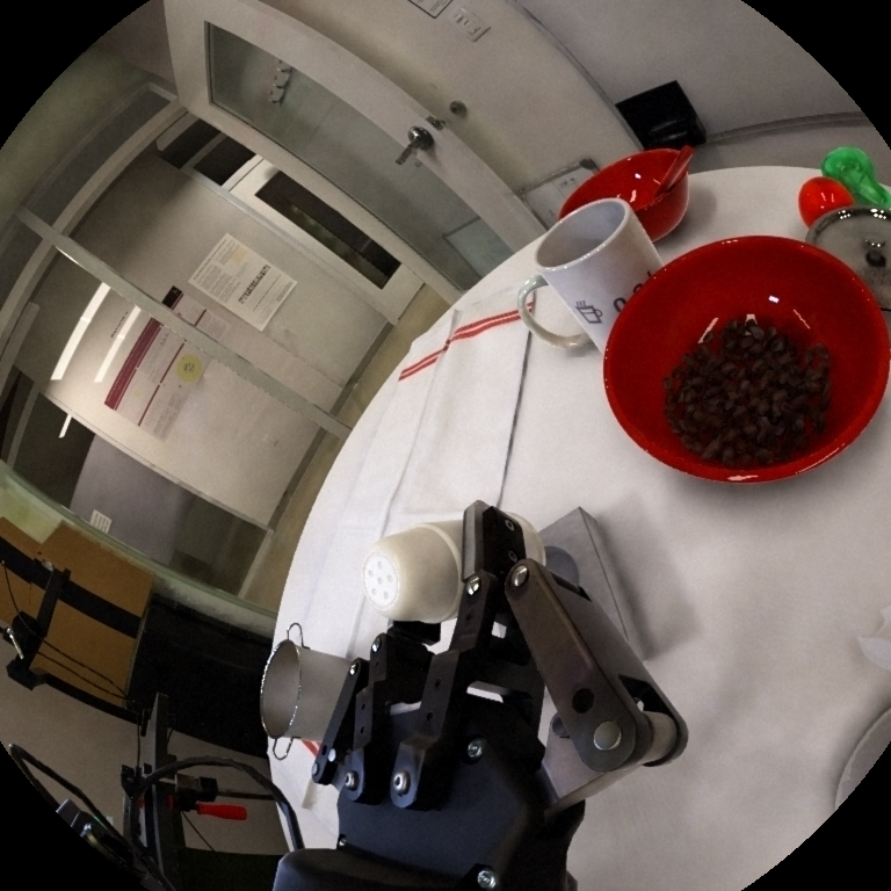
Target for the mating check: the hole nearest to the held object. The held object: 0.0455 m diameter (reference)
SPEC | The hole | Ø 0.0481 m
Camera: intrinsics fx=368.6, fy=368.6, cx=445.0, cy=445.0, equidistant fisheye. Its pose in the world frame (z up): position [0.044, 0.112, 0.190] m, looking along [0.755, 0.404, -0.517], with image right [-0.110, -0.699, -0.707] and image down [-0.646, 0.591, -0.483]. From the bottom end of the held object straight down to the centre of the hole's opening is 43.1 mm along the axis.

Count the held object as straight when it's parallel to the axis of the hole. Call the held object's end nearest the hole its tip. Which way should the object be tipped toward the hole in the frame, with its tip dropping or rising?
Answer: dropping
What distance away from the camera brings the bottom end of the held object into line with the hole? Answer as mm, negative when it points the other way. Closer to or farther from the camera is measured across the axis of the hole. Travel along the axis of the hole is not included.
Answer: +4
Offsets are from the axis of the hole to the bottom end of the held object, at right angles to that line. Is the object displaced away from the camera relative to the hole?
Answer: No
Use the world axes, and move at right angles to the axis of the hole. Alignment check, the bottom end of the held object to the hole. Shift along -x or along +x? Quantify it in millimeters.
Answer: 1 mm -x
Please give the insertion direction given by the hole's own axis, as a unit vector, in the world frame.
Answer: [0.00, 0.00, -1.00]
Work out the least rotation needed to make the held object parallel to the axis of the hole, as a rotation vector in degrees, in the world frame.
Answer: [5, 23, 0]
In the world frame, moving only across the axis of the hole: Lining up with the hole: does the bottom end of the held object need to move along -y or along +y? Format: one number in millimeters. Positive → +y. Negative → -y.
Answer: +6
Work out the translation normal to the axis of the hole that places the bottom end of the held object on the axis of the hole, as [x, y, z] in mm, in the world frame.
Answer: [-0.9, 6.3, 0.0]
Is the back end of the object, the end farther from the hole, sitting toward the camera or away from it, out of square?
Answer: Toward the camera
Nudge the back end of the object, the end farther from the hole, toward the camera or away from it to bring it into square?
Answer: Away from it
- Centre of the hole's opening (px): (541, 586)
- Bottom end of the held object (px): (503, 558)
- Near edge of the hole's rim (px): (574, 600)
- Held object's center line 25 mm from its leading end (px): (470, 565)
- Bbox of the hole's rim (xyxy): [507, 545, 579, 627]
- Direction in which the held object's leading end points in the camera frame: [0.67, 0.13, 0.73]
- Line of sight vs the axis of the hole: 35 deg
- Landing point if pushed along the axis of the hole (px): (549, 579)
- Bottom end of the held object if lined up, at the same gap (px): (493, 566)
